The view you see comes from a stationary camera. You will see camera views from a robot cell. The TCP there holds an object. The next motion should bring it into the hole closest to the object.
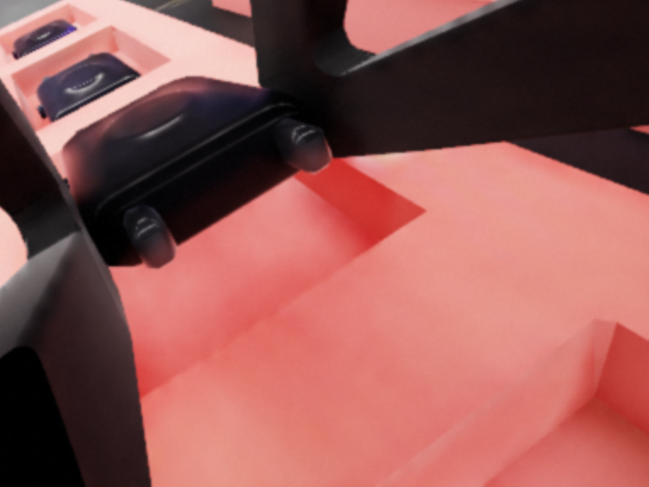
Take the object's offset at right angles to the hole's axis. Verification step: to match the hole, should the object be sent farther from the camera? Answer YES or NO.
YES

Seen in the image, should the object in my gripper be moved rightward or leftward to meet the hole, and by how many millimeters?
Leftward, 1.0 mm

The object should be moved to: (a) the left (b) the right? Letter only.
a

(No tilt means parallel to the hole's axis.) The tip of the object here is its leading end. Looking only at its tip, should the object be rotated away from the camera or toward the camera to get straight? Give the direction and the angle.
Away from the camera, 14°

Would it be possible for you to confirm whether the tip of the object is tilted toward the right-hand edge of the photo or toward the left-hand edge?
It is tilted toward the right-hand edge.

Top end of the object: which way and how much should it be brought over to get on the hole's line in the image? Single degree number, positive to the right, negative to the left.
4°
